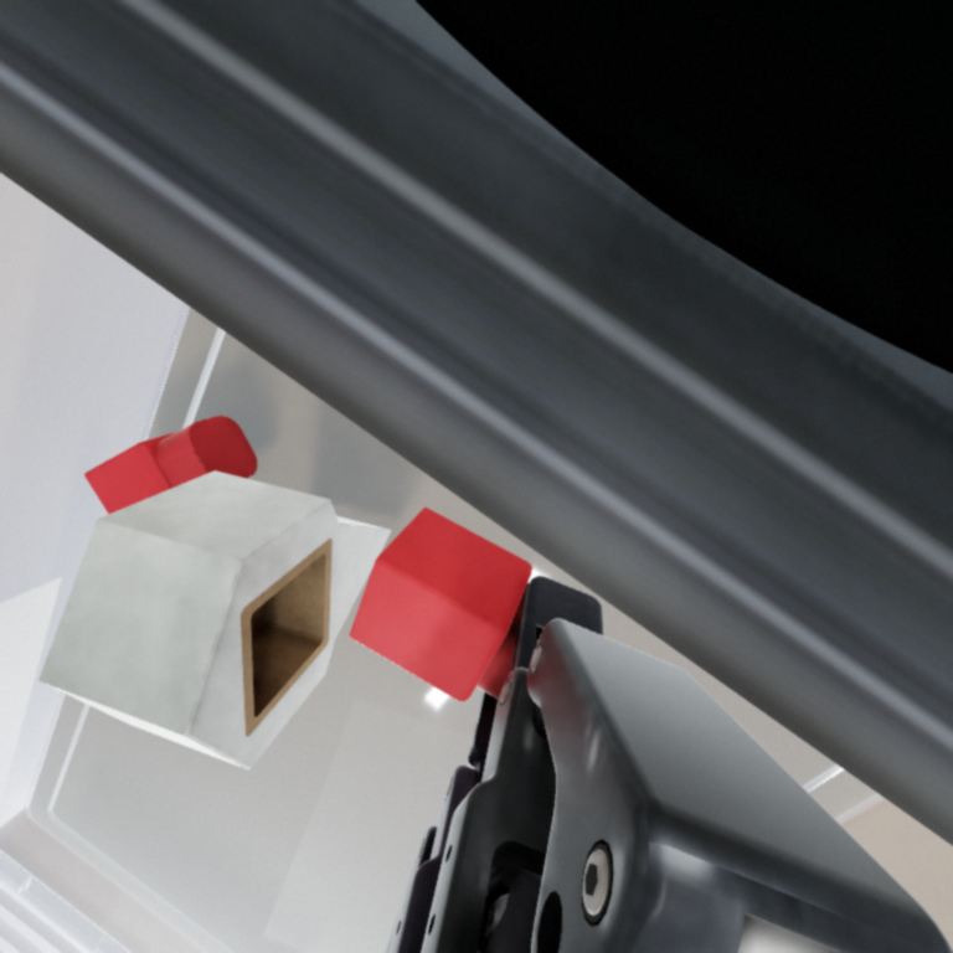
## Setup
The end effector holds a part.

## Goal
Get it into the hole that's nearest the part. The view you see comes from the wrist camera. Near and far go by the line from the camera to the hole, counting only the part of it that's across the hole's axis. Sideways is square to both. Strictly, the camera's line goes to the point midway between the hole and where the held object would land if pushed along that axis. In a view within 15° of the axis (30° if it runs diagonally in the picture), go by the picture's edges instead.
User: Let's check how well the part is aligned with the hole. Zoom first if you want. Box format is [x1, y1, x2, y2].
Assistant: [200, 410, 650, 860]
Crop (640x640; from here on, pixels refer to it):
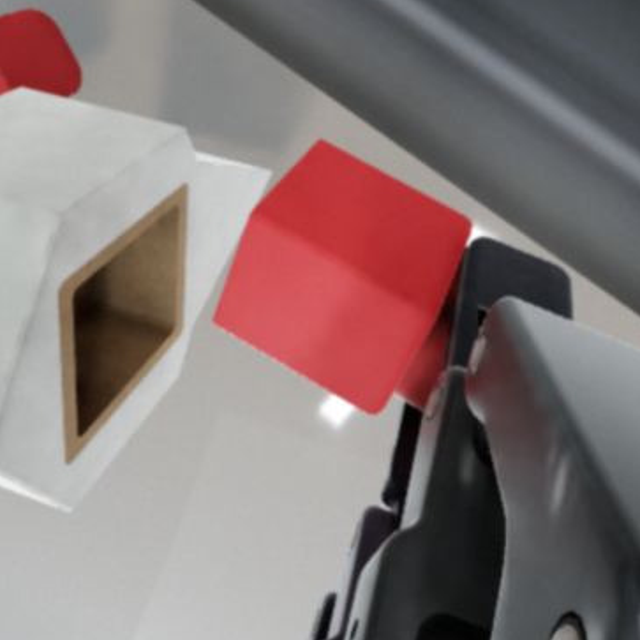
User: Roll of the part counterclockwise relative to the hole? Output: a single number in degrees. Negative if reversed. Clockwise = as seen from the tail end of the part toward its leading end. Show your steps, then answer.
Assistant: Across its leading end, its midline runs from x=248, y=278 to x=289, y=169
Matched to the hole, that would run from x=245, y=281 to x=292, y=166
So it's rolled about 5° counterclockwise
=> 5
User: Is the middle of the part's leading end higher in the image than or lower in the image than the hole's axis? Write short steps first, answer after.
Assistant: Leading end at x=268, y=226, hole at x=131, y=313
Gap along the axis ≈ 23.9 mm
Pushed straight in, it lands at x=166, y=198
Its miss has a component of 119.7 px toward the top of the picture
Scale that way ≈ 4.92 px/mm
Offset = 119.7 / 4.92 = 24.3 mm
=> Higher
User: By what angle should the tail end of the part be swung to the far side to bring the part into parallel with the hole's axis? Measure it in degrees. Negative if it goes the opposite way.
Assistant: -9
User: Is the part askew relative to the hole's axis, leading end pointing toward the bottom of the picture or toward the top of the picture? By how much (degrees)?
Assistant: Up, 13 deg
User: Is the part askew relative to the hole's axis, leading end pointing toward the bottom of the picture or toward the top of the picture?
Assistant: Up
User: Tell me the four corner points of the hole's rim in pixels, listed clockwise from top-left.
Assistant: x=72, y=291, x=179, y=201, x=175, y=329, x=77, y=441
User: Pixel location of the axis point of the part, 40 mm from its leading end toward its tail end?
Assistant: x=437, y=321
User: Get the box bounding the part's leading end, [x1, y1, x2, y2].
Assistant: [209, 135, 321, 325]
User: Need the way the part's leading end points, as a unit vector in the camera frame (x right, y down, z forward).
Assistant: [-0.88, -0.46, 0.12]
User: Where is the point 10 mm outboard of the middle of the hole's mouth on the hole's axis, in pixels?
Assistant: x=174, y=326
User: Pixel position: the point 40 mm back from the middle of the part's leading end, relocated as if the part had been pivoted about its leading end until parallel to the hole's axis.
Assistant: x=453, y=277
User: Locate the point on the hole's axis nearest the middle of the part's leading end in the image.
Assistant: x=235, y=345
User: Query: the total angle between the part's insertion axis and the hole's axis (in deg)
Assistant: 15 deg
